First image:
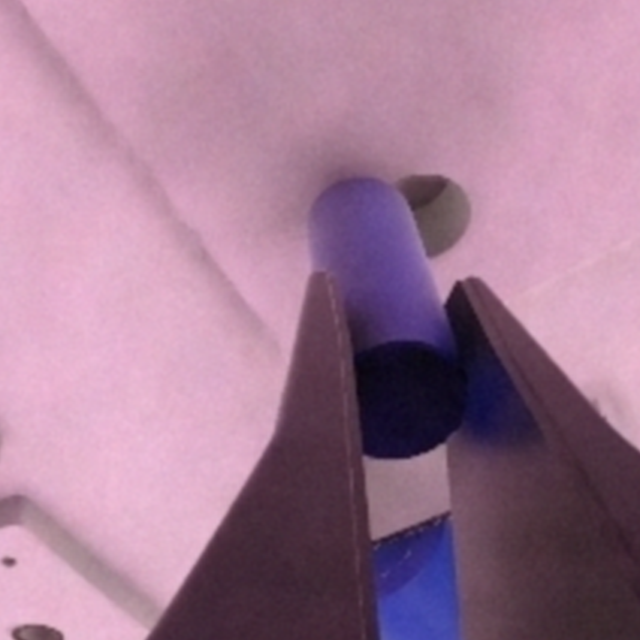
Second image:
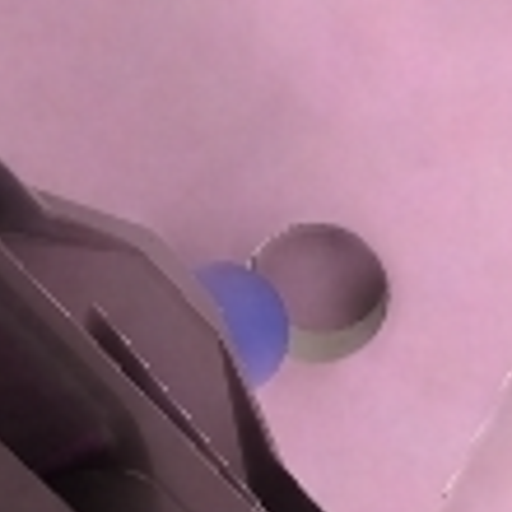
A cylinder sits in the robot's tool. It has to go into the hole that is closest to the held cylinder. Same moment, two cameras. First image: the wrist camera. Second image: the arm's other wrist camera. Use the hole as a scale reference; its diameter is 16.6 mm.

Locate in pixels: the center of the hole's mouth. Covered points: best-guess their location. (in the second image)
(315, 294)
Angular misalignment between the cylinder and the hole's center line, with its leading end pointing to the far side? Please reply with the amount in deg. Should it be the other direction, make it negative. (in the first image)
13.1
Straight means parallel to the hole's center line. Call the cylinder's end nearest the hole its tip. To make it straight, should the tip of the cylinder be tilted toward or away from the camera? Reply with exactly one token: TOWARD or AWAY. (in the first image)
TOWARD
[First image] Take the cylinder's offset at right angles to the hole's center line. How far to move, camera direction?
6 mm away from the camera.
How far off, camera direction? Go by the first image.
6 mm too close to the camera.
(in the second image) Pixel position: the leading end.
(223, 329)
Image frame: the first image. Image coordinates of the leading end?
(358, 224)
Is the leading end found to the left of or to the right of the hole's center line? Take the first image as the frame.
Left
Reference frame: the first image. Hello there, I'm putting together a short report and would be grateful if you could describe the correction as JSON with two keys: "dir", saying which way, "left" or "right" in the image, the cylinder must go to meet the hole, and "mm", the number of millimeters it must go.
{"dir": "right", "mm": 9}
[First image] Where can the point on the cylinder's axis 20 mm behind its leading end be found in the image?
(373, 285)
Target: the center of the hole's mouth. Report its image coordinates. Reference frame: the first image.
(418, 220)
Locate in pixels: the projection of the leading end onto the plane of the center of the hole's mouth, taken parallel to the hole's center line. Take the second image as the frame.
(228, 318)
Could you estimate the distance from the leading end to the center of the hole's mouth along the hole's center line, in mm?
5
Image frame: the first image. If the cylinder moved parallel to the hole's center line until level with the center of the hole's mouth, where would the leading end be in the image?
(354, 205)
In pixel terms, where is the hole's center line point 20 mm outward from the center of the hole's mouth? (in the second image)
(304, 338)
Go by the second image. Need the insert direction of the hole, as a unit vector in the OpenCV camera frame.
[0.19, -0.23, 0.96]
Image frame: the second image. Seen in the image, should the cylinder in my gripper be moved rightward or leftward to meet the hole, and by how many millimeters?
Rightward, 10 mm
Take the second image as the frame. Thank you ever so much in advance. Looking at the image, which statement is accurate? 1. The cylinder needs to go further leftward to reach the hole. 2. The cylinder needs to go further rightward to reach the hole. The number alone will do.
2
